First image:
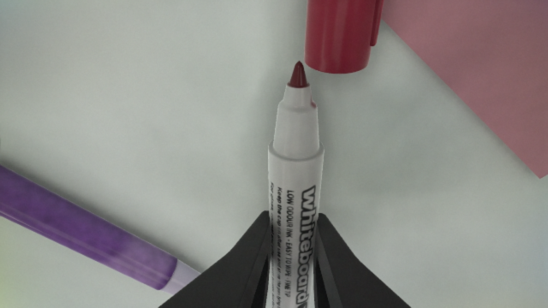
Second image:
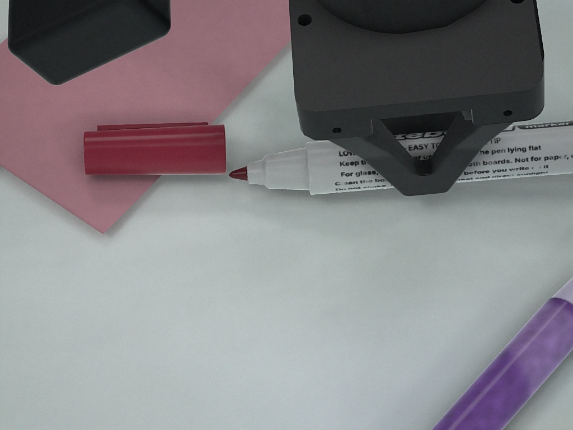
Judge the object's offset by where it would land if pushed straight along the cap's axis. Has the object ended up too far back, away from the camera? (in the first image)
Yes
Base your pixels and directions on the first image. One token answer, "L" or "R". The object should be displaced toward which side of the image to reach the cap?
R
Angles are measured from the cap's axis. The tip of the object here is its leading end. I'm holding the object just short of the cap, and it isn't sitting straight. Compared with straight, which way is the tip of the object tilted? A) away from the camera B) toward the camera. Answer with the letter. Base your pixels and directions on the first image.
A
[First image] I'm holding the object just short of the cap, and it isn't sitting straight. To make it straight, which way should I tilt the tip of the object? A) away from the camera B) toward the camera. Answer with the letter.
B
